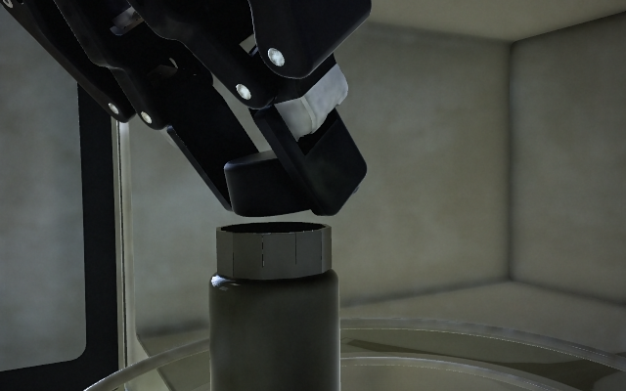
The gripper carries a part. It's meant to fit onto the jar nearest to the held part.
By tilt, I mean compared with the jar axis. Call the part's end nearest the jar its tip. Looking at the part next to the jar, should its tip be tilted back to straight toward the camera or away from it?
Its tip should be tilted back toward the camera.
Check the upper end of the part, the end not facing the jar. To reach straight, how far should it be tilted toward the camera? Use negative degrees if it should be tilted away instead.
-6.6°
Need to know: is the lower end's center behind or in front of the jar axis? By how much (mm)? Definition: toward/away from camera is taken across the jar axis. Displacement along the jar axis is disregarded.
Unclear from this view: somewhere between 1.0 mm behind and 14.0 mm behind. A closer look or another angle would help.
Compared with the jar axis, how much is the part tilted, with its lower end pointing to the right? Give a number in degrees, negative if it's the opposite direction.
9.9
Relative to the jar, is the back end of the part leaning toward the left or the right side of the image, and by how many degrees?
Toward the left side, 9.9 degrees
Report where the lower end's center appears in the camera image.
(297, 201)
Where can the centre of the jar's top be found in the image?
(273, 227)
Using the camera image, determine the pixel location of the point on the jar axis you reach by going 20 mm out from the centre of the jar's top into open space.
(271, 164)
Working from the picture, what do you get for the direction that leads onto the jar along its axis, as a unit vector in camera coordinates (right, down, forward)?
[0.02, 1.00, 0.05]
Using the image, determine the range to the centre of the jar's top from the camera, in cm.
17.4 cm
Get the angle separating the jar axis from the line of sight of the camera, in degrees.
84.1
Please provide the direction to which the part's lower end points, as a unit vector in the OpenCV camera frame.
[0.18, 0.97, 0.17]
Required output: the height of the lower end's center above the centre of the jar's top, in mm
7.9
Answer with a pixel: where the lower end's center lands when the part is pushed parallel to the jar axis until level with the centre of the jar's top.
(297, 224)
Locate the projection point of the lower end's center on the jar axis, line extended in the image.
(272, 202)
